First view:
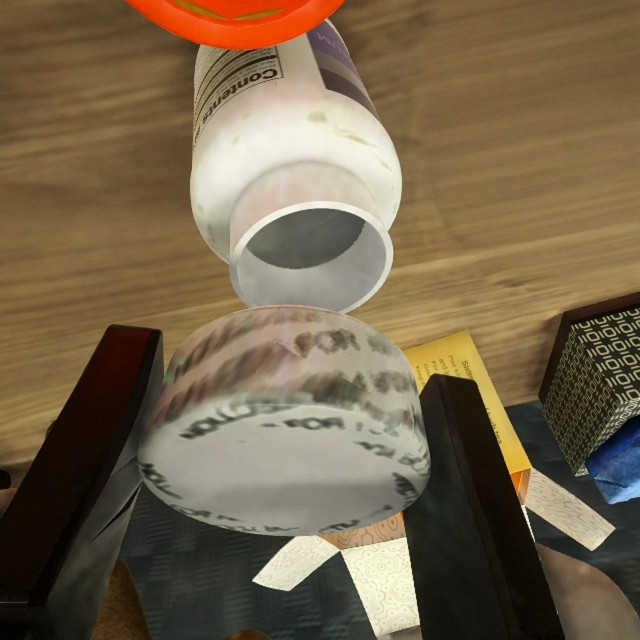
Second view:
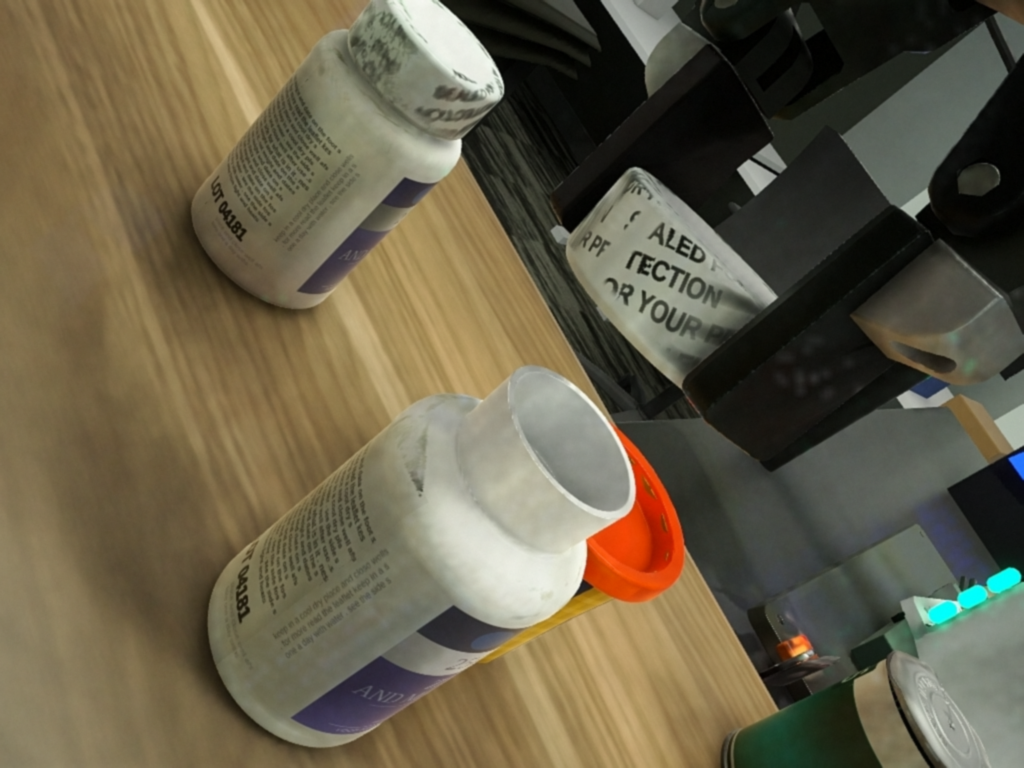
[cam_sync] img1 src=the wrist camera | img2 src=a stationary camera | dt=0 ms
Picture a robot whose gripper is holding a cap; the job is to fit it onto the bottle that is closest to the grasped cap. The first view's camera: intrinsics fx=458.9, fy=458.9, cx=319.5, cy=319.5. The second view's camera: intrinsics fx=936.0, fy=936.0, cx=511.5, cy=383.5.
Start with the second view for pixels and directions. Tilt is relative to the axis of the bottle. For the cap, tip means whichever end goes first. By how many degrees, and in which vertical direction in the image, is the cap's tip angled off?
7° down
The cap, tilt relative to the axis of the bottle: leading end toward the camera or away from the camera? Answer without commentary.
Toward
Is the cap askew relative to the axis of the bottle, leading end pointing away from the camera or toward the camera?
Toward
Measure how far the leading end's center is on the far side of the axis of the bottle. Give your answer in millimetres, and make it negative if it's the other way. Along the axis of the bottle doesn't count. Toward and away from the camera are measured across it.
-0.1
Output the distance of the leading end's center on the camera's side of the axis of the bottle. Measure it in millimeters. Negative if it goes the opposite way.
+0.1
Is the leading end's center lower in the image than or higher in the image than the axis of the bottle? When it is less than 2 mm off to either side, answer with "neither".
Higher
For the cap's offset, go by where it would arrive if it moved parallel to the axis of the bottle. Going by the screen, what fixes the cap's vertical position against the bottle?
Bring it lower
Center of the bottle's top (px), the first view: [312, 270]
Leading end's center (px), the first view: [293, 385]
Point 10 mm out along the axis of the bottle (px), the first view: [321, 310]
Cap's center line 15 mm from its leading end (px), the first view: [287, 473]
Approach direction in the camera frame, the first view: [-0.16, -0.76, 0.63]
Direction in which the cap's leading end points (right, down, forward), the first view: [0.02, -0.71, 0.71]
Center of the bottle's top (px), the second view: [574, 438]
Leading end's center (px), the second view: [647, 328]
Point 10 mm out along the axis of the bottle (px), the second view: [617, 407]
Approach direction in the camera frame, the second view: [-0.68, 0.56, 0.47]
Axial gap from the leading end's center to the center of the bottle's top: 22.6 mm
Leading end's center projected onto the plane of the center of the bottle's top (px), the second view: [548, 405]
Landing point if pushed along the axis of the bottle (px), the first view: [279, 286]
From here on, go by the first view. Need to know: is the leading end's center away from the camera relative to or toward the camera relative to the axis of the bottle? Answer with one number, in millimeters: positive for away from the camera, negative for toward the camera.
+2.6
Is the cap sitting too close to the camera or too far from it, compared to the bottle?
Too far
